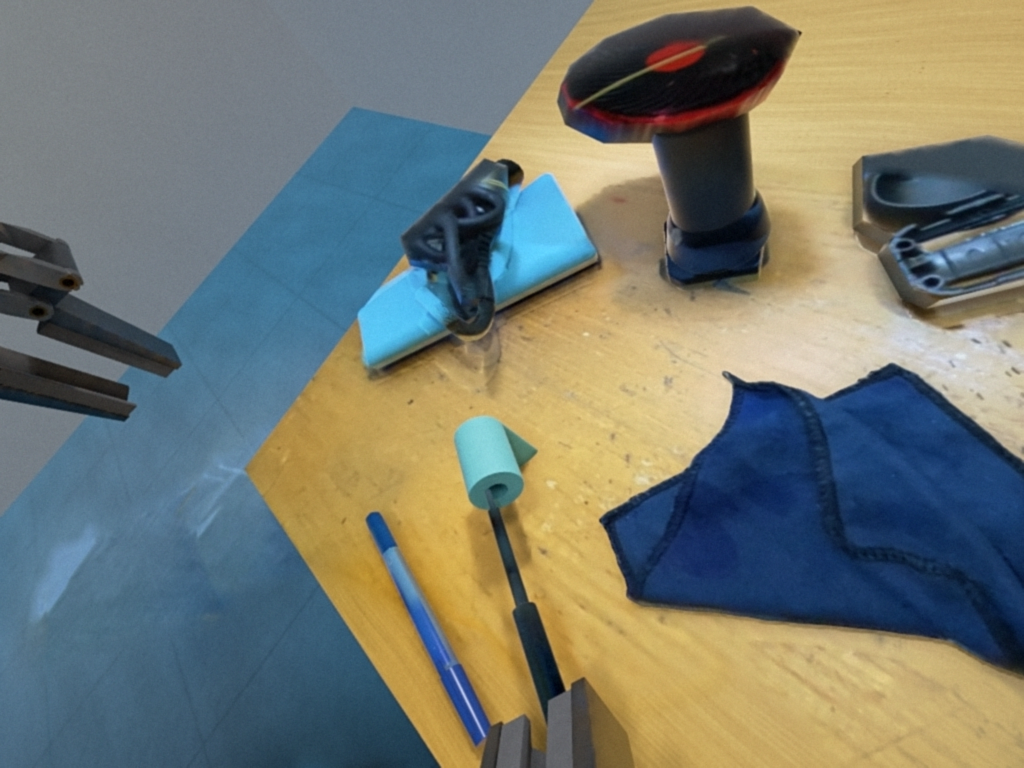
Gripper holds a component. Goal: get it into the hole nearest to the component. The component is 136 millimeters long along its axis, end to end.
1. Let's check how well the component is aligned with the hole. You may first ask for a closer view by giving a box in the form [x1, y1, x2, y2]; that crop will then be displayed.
[420, 460, 540, 580]
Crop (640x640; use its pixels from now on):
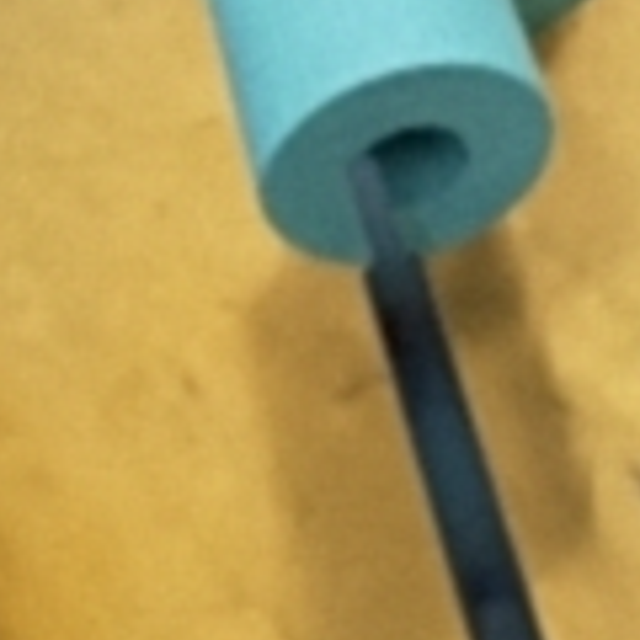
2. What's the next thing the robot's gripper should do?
Swing the component's tail end 5° nearer to the camera, pivoting on its leading end. Shift the component 0.0035 m to the right and 0.0041 m further from the camera. Then push it straight in.
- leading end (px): (360, 165)
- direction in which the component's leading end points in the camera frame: [-0.30, -0.66, 0.69]
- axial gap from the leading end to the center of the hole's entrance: 0.0015 m
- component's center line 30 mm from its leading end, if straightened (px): (466, 522)
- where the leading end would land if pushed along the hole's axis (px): (355, 149)
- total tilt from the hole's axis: 5°
